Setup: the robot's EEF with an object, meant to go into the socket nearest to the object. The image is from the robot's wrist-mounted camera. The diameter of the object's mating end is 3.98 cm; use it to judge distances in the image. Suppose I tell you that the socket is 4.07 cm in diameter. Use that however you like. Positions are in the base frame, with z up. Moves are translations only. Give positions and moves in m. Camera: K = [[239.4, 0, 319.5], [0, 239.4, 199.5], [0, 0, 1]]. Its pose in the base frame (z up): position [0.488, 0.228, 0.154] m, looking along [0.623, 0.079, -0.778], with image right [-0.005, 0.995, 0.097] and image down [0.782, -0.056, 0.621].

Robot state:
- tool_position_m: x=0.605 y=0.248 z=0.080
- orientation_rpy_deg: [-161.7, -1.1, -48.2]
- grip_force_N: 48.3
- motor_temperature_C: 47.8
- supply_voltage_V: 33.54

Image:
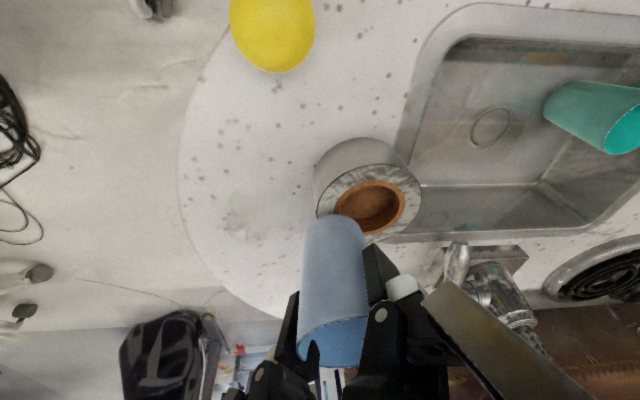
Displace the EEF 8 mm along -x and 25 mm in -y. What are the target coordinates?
x=0.597 y=0.223 z=0.080
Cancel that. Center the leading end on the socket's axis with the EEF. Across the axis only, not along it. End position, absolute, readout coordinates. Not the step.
x=0.594 y=0.274 z=0.080
